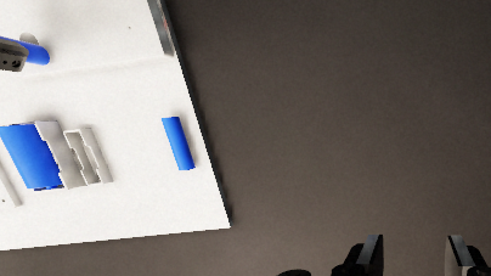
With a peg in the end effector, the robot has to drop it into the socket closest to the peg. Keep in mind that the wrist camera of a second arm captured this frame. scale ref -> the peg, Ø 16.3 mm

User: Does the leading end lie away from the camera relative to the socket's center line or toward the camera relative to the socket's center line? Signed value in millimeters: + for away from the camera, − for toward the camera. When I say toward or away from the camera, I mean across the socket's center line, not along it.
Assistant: -10
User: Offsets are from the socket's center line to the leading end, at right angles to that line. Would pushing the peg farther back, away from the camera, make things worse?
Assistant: No
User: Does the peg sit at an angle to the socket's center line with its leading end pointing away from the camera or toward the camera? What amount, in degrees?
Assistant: Away, 6.1 deg
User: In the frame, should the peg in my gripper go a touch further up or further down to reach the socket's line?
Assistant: up
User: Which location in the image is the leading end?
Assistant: [39, 55]
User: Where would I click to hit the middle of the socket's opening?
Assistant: [29, 42]
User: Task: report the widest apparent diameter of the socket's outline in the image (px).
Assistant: 24 px
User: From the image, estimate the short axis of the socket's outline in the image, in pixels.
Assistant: 16 px
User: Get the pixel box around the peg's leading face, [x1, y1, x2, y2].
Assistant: [29, 45, 50, 65]
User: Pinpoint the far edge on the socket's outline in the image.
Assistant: [19, 41]
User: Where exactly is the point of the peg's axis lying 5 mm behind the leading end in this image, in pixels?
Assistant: [34, 54]
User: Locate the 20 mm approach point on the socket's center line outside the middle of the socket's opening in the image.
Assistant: [2, 37]
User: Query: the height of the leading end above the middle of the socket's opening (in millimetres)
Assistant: 3 mm
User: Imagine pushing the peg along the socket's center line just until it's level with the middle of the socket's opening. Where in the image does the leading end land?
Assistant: [43, 56]
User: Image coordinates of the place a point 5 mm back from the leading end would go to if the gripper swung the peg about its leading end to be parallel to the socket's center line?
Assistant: [33, 54]
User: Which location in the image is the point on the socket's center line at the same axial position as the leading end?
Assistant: [25, 42]
